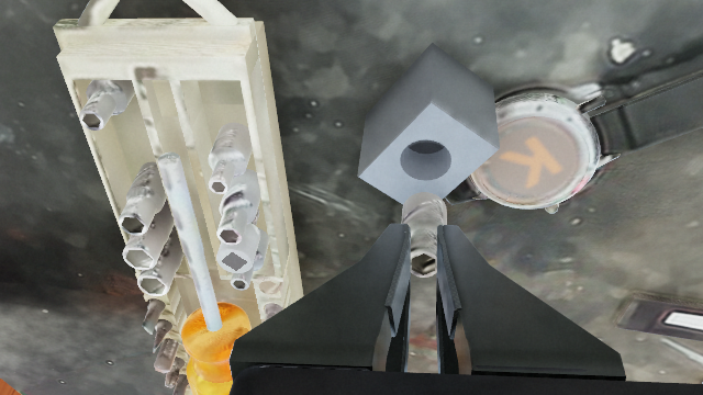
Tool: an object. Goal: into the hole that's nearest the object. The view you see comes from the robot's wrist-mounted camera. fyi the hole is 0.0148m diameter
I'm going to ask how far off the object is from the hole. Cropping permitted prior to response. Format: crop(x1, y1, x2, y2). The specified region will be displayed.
crop(270, 80, 530, 340)
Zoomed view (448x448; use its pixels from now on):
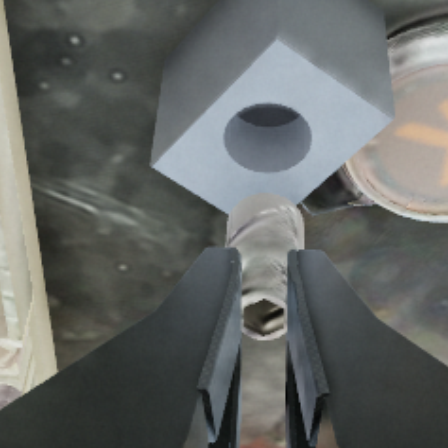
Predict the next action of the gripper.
Swing the object's tail end 10 degrees farther from the camera, pivoting on its leading end. Move the object 3.0 mm closer to the camera. Then slide it straight in.
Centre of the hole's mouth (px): [267, 138]
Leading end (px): [265, 223]
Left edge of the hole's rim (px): [223, 138]
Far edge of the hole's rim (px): [266, 173]
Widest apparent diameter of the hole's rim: 89 px
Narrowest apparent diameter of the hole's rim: 70 px
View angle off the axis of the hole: 38 degrees
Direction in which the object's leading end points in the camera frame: [0.10, -0.51, 0.85]
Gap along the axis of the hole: 18.2 mm
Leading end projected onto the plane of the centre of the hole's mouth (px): [267, 152]
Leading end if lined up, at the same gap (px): [265, 209]
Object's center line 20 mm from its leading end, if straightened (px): [263, 315]
